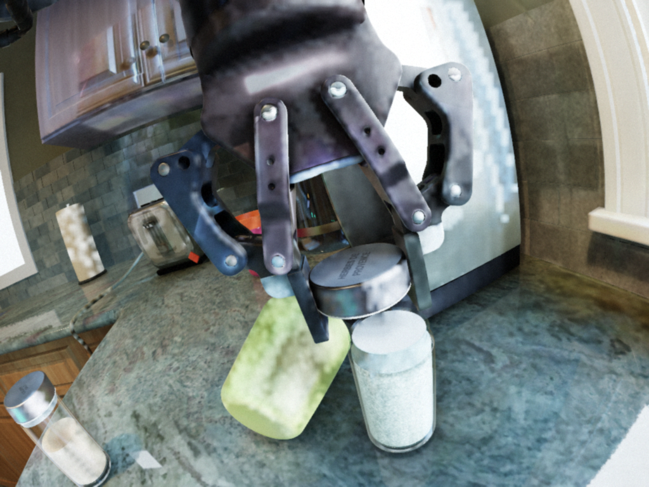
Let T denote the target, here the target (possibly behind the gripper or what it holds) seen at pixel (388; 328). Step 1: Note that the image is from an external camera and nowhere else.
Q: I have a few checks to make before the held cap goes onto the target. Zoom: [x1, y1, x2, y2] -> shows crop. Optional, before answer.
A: [280, 220, 470, 410]
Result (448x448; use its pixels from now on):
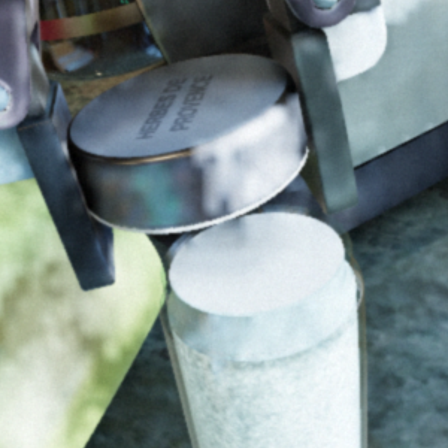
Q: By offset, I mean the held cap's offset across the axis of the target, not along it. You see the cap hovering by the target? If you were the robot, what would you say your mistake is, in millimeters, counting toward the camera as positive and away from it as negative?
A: -1.3 mm
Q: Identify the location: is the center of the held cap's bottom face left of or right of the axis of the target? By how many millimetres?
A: Left, 8.6 mm
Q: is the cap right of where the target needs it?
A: no
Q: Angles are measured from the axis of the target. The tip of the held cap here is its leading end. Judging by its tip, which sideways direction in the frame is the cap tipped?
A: Right
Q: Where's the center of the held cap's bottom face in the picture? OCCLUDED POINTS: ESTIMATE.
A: [195, 167]
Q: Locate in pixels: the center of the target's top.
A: [255, 255]
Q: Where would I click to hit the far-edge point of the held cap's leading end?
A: [189, 120]
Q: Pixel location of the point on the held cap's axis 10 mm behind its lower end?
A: [182, 121]
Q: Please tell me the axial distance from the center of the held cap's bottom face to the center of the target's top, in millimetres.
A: 22.4 mm
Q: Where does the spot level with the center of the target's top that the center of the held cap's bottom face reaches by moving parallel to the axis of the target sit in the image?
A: [213, 259]
